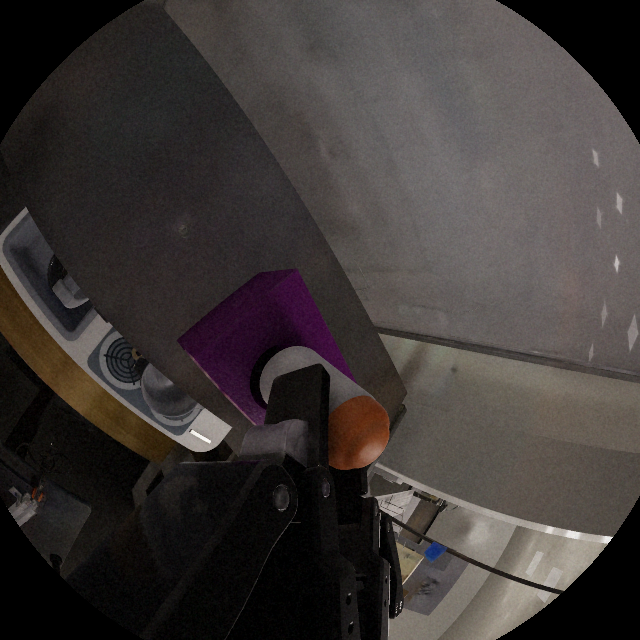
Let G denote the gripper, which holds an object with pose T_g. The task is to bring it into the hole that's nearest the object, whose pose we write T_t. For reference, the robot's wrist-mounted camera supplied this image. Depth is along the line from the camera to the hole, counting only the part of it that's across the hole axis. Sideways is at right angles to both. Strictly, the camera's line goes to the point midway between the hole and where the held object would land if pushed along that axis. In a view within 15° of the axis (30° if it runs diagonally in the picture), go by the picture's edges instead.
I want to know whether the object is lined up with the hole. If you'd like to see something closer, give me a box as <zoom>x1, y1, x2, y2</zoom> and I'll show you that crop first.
<zoom>160, 250, 400, 490</zoom>
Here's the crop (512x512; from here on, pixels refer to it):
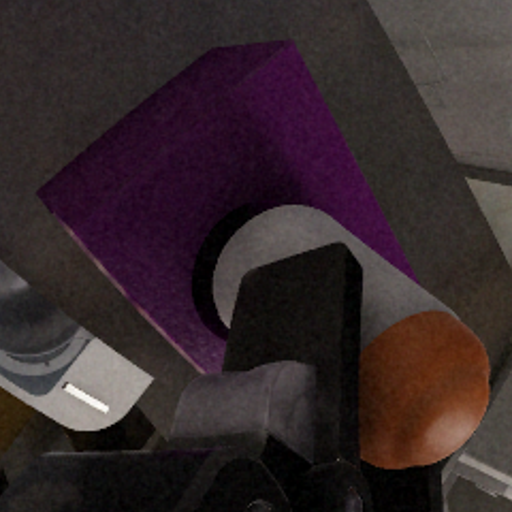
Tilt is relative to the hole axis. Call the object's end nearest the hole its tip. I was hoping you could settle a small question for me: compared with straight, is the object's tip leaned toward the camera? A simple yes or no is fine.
No
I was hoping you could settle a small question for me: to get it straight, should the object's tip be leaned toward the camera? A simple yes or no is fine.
Yes
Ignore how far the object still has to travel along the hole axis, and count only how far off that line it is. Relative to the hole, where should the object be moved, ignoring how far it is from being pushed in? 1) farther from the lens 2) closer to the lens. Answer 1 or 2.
2
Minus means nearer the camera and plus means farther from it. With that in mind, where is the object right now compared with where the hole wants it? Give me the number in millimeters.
+1.7 mm
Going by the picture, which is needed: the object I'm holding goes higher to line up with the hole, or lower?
lower
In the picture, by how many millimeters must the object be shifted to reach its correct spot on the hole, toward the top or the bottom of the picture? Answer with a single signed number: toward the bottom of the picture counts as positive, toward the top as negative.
+2.8 mm
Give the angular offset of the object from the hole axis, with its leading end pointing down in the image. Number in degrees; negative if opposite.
-12
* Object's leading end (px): (277, 270)
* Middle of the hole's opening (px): (258, 274)
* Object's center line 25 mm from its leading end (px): (336, 324)
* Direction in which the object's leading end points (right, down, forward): [-0.55, -0.26, 0.80]
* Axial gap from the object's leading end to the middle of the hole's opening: 3.8 mm
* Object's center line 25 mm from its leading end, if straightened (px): (351, 303)
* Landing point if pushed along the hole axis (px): (268, 266)
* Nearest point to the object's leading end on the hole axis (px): (267, 279)
